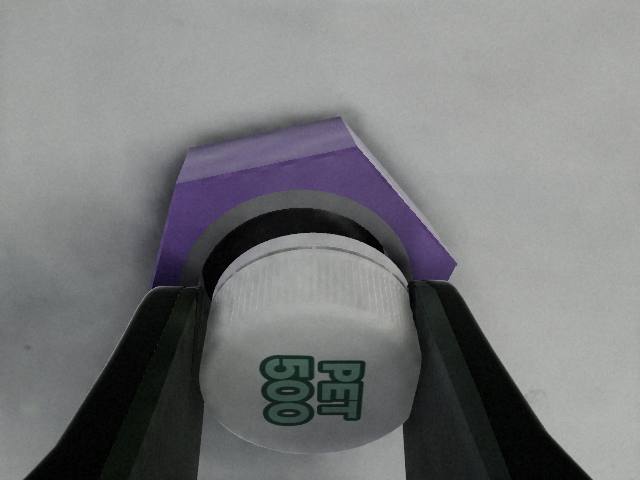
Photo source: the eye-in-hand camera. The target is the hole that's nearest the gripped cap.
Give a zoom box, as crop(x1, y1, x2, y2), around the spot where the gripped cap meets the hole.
crop(140, 90, 520, 470)
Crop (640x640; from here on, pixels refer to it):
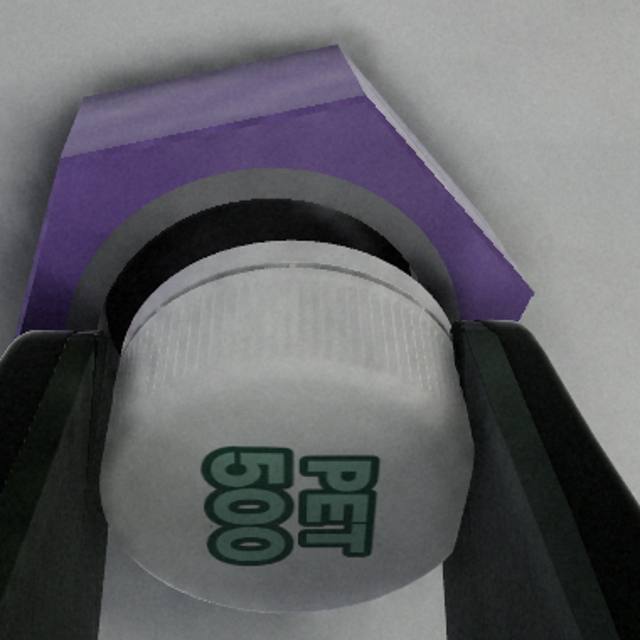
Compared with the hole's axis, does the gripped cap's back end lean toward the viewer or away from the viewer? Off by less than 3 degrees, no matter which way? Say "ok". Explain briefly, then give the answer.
If it were straight, the gripped cap would be seen about 35° from end-on
It's seen about 44° from end-on
Its back end leans 44 - 35 = 9° away from the viewer, so its leading end points toward the viewer
So: away
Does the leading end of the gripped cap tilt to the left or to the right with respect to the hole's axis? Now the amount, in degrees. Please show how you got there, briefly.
Leading end at (290, 376)
10 mm back along its center line: (291, 463)
If it were straight, that would be at (301, 447)
The difference has a component of 11.8 px to the left
At about 12.44 px/mm, that's 11.8 / 12.44 = 0.9 mm
Its back end leans asin(0.9 / 10) = 5° that way, so its leading end points to the right
So: right, 5 degrees
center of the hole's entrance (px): (266, 352)
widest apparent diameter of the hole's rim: 335 px
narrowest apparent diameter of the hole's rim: 282 px
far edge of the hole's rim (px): (285, 481)
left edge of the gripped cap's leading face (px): (124, 389)
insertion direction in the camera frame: [-0.10, -0.45, 0.89]
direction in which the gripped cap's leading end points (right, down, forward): [-0.02, -0.59, 0.81]
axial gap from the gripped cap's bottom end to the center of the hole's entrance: 3.8 mm
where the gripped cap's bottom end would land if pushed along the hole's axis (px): (286, 353)
